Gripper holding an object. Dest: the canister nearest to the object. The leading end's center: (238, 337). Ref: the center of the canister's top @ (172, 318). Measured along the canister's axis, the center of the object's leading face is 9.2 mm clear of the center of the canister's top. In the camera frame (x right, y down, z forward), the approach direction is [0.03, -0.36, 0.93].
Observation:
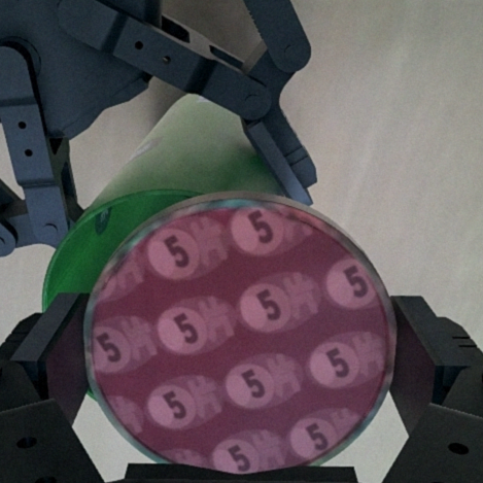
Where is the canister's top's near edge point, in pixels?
(185, 190)
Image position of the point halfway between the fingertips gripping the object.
(239, 330)
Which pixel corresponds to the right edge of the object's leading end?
(387, 355)
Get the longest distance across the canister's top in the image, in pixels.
267
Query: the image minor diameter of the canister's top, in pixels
235
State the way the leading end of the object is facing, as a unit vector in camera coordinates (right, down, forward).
[0.03, -0.30, 0.95]
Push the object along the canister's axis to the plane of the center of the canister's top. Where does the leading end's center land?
(239, 319)
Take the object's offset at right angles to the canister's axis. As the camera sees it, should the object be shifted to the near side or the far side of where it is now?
the far side
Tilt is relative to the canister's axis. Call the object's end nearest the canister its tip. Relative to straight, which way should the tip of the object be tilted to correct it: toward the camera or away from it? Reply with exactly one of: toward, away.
toward
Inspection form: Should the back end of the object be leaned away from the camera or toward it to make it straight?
The back end should be leaned 4° away from the camera.
